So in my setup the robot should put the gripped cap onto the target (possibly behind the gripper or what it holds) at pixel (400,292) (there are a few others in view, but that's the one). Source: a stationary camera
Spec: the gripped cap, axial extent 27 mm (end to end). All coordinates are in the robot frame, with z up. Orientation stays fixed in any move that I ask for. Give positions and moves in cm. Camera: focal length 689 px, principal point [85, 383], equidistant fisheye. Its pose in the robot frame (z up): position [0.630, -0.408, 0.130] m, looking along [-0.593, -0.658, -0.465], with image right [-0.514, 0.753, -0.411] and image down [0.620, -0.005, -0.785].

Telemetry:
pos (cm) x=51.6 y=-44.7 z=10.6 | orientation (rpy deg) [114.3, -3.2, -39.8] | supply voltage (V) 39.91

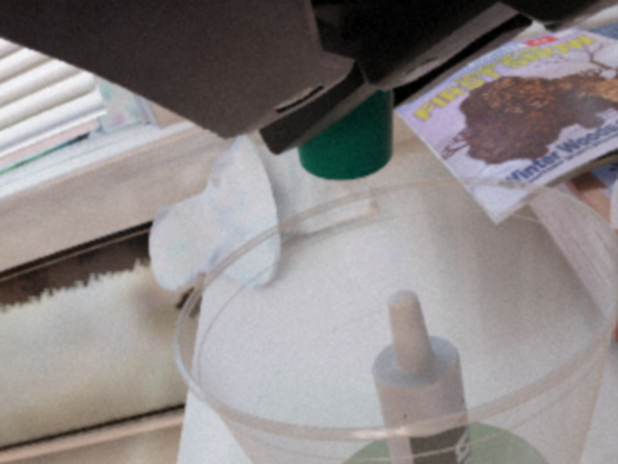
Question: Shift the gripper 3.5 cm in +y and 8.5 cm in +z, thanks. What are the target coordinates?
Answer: x=51.6 y=-41.2 z=19.1
